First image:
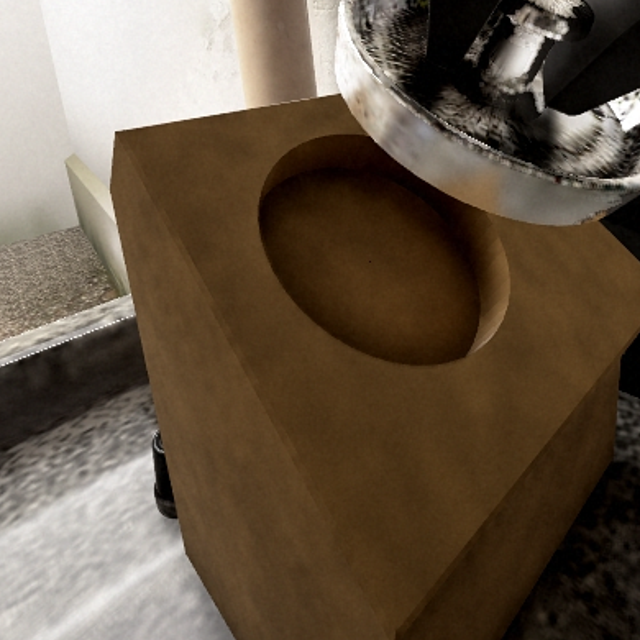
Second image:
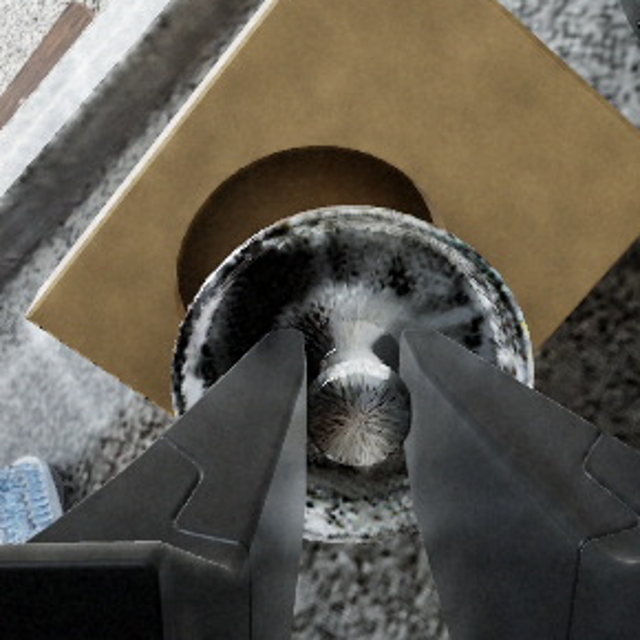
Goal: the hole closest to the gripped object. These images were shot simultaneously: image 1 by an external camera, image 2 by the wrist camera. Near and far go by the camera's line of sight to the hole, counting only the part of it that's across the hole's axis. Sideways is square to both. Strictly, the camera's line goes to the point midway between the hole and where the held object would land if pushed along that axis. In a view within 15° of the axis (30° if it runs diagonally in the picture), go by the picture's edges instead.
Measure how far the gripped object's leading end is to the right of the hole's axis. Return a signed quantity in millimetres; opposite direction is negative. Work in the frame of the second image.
0
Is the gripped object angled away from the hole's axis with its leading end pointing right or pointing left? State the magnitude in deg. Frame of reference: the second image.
Right, 5 deg
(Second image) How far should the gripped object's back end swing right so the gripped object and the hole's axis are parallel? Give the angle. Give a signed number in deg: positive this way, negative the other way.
5
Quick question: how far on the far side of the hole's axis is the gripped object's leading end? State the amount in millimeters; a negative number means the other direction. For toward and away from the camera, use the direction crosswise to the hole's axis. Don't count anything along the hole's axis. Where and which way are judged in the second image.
0
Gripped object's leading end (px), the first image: [484, 103]
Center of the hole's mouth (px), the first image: [392, 229]
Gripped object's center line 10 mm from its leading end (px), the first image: [520, 40]
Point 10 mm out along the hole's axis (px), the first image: [417, 193]
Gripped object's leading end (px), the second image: [348, 359]
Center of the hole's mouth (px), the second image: [316, 284]
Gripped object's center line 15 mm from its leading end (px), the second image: [358, 413]
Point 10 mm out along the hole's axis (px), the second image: [325, 305]
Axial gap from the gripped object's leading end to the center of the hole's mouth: 30 mm
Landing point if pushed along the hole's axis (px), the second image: [318, 285]
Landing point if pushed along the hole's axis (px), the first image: [393, 231]
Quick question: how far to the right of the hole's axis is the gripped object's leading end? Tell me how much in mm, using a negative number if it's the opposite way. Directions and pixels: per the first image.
0
